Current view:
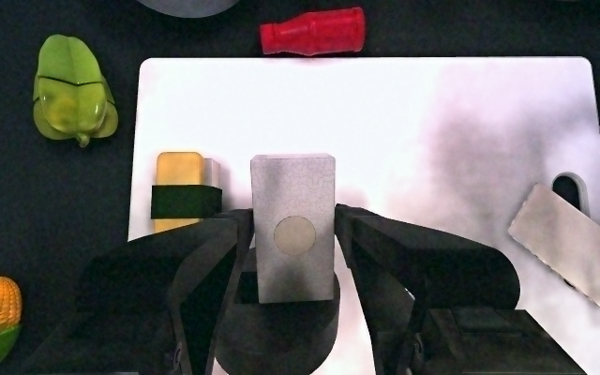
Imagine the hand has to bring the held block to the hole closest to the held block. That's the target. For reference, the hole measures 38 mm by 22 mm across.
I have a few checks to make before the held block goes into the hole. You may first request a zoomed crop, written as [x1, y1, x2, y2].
[150, 95, 430, 375]
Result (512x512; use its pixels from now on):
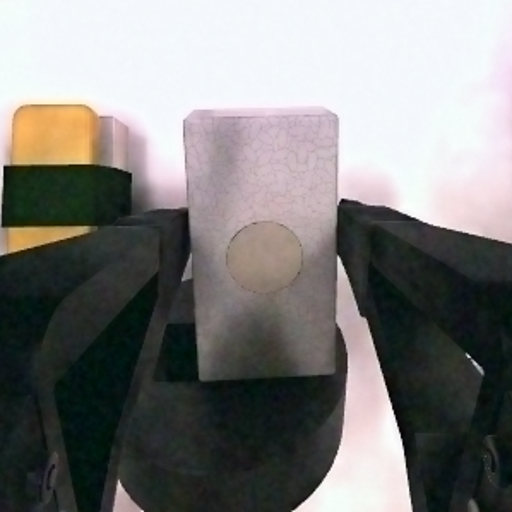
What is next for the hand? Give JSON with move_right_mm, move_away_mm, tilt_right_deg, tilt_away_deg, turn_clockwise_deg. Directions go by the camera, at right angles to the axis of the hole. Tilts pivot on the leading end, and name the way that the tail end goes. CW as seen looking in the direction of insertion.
{"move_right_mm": -12.2, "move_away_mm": 6.7, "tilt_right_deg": -1, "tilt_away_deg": -13, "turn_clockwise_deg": 2}
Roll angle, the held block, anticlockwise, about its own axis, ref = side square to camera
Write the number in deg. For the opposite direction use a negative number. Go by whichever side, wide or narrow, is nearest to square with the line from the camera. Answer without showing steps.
1
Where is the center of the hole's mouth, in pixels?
(223, 349)
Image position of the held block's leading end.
(266, 356)
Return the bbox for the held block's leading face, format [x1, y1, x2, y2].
[198, 333, 336, 383]
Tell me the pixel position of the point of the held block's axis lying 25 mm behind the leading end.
(264, 275)
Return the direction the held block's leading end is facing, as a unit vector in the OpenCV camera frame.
[0.02, 0.97, 0.23]
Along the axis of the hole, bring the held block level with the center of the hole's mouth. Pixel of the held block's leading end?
(266, 363)
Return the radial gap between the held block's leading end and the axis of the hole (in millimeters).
13.9 mm
